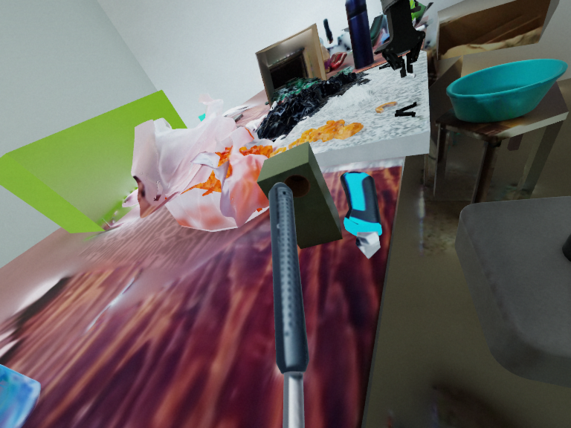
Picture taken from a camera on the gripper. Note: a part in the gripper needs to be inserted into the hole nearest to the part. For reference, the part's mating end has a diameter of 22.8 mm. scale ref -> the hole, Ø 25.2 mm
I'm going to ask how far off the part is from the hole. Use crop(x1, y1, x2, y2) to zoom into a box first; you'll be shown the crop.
crop(230, 170, 330, 270)
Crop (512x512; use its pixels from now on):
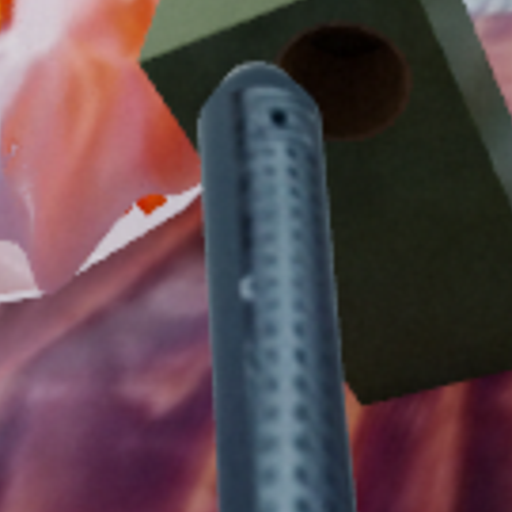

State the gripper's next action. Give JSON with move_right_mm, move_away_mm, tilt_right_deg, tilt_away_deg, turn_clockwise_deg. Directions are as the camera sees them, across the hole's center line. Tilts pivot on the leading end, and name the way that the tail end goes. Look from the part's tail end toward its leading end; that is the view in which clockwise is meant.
{"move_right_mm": 15.8, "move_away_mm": -1.9, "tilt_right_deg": -8, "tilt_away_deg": -5, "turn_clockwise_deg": 0}
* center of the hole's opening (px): (340, 83)
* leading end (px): (257, 90)
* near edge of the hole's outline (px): (350, 26)
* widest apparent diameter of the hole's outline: 130 px
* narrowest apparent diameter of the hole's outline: 110 px
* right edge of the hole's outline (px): (405, 92)
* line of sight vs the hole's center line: 33.1°
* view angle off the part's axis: 38.9°
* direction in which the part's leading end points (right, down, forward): [-0.04, -0.72, 0.69]
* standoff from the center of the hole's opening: 3.4 mm
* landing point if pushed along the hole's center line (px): (259, 81)
